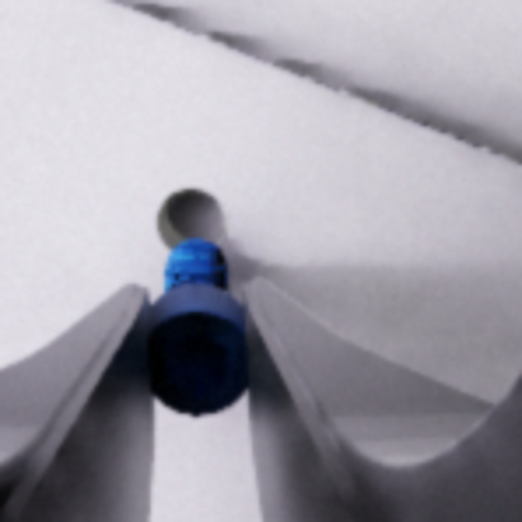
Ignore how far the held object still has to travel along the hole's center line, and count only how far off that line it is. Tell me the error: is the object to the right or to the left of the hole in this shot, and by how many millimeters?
To the right, 0.8 millimeters

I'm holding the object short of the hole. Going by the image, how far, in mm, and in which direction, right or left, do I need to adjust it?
0.8 mm, left

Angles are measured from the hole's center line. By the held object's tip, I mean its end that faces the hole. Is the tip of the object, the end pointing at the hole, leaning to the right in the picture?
No

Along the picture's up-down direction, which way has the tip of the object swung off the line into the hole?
Upward

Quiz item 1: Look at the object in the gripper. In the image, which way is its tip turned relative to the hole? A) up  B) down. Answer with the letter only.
A

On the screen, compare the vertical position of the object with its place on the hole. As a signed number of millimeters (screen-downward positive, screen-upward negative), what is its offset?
+5.5 mm
